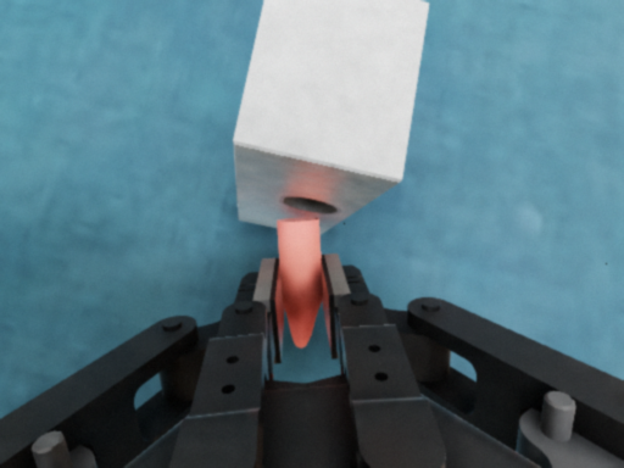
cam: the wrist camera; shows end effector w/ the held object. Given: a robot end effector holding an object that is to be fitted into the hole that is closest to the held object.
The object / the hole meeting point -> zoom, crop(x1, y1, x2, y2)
crop(180, 160, 390, 370)
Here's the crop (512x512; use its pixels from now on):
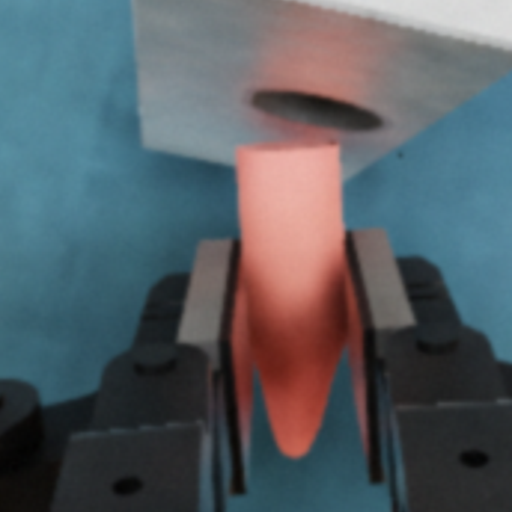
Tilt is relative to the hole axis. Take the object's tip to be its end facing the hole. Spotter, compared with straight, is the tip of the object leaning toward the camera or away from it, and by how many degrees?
Toward the camera, 16°
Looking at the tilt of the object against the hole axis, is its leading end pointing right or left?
Left
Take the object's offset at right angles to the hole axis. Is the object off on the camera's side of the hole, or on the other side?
the other side
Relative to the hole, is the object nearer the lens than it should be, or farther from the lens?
Farther
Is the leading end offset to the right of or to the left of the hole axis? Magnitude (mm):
Left, 3 mm
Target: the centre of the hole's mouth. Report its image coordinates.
(315, 111)
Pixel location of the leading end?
(286, 145)
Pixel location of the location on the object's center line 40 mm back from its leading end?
(299, 404)
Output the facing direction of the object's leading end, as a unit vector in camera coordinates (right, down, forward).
[-0.05, -0.99, -0.12]
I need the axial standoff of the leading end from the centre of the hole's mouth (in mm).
3 mm
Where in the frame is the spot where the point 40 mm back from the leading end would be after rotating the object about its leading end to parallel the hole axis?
(234, 416)
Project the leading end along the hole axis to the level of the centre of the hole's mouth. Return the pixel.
(290, 125)
